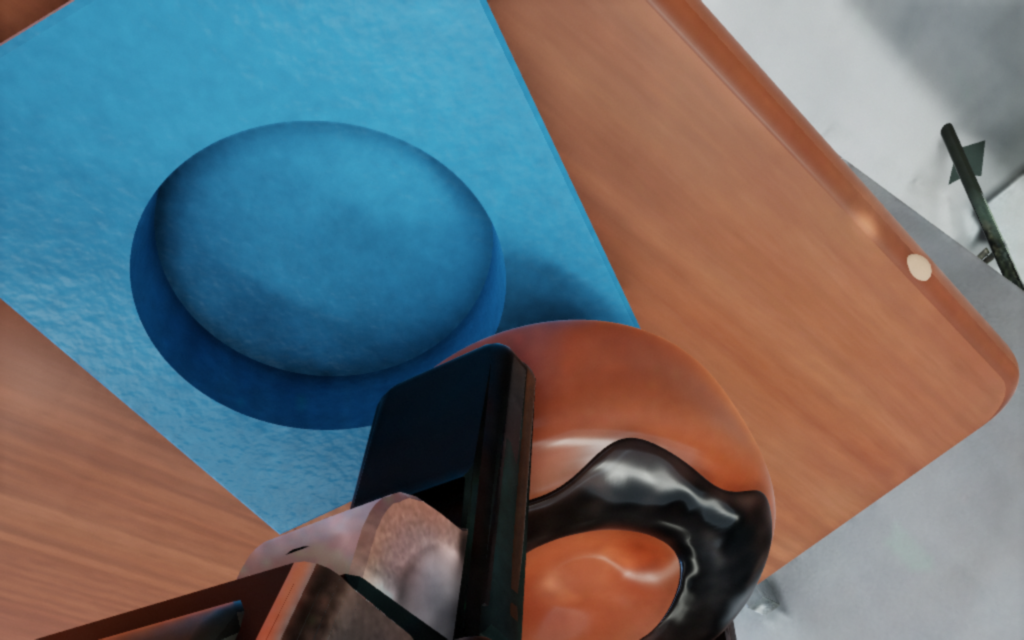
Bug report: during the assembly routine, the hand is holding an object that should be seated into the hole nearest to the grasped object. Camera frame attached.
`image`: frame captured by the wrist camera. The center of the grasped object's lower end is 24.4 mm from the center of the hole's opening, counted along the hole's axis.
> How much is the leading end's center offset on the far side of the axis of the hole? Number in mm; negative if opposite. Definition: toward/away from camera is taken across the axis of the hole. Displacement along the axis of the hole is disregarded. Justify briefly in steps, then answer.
Leading end at (552, 461), hole at (328, 297)
Gap along the axis ≈ 24.4 mm
Pushed straight in, it lands at (525, 368)
Its miss has a component of 95.8 px away from the camera
Scale that way ≈ 4.44 px/mm
Offset = 95.8 / 4.44 = 21.6 mm
Answer: +21.6

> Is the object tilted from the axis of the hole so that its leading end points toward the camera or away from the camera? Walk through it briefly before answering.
Leading end at (552, 461)
20 mm back along its center line: (578, 561)
If it were straight, that would be at (581, 564)
The difference has a component of 2.8 px toward the camera
At about 4.3 px/mm, that's 2.8 / 4.3 = 0.7 mm
Its back end leans asin(0.7 / 20) = 2° that way, so its leading end points away from the camera
Answer: away

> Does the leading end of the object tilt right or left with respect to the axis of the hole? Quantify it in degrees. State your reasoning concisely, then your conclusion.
Leading end at (552, 461)
20 mm back along its center line: (578, 561)
If it were straight, that would be at (581, 564)
The difference has a component of 3.1 px left
At about 6.94 px/mm, that's 3.1 / 6.94 = 0.4 mm
Its back end leans asin(0.4 / 20) = 1° that way, so its leading end points right
Answer: right, 1°

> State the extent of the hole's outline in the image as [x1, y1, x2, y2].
[130, 120, 505, 429]

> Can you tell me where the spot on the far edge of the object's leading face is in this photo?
(553, 572)

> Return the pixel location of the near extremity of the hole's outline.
(288, 121)

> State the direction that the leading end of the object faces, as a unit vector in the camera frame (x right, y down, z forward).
[-0.14, -0.55, 0.82]

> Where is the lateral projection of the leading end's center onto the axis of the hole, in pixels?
(321, 390)
